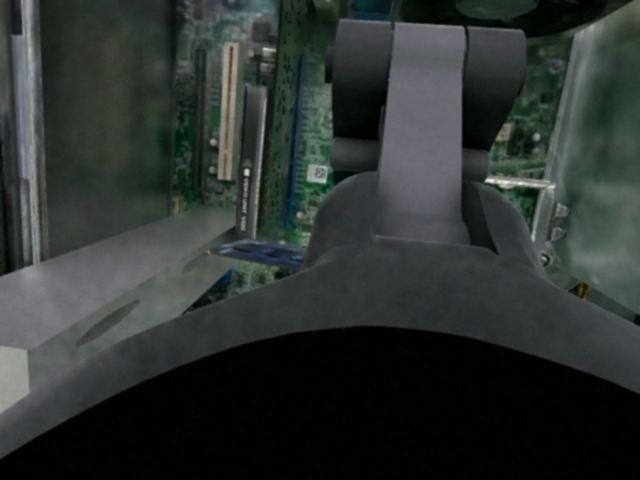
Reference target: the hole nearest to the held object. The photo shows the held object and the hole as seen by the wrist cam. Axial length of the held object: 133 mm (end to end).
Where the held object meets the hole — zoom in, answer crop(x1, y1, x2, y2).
crop(130, 150, 320, 340)
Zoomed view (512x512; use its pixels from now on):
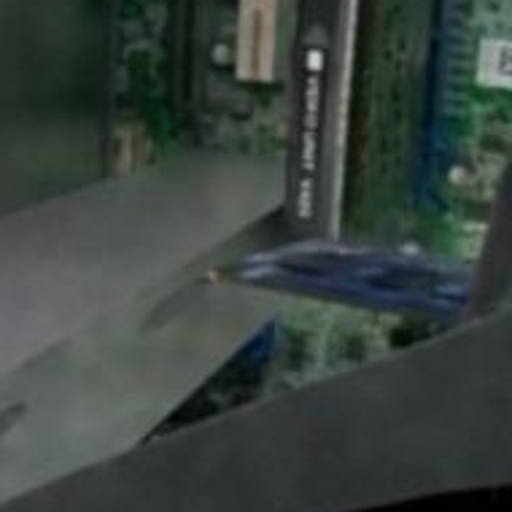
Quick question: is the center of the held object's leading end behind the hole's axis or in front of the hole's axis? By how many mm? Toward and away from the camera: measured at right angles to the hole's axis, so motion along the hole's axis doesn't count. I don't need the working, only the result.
1 mm behind
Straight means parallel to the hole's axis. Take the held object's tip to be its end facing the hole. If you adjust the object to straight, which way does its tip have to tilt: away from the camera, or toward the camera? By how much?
Toward the camera, 15.8 degrees
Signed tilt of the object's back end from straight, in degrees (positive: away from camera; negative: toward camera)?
-15.8°
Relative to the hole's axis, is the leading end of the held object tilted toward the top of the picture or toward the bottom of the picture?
up
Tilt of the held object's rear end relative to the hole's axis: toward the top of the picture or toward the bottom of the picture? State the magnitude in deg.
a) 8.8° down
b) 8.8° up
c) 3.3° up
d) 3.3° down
d
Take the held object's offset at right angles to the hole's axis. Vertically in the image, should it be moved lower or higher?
Lower
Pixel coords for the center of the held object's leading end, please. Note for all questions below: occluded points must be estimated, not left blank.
[266, 256]
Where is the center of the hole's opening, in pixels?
[178, 302]
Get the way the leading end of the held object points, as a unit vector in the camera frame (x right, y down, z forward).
[-0.93, -0.16, 0.34]
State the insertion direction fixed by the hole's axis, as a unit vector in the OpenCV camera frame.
[-0.99, -0.12, 0.07]
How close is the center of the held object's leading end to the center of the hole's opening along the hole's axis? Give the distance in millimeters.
13 mm
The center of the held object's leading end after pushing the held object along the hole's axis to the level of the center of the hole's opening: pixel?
[187, 246]
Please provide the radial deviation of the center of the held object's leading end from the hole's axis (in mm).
9
